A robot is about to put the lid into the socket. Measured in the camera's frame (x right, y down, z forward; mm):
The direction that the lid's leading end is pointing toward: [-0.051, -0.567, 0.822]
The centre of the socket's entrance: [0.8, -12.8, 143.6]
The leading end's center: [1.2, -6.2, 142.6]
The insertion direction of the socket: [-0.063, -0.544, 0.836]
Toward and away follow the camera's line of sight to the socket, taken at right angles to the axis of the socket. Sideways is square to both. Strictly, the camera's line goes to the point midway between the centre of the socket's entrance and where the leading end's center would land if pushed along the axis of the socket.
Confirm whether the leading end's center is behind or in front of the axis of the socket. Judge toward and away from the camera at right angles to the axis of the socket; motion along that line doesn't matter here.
behind
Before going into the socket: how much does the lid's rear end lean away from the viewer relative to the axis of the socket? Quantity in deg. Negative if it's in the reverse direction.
1
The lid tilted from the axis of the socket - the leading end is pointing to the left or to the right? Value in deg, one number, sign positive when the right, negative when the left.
1
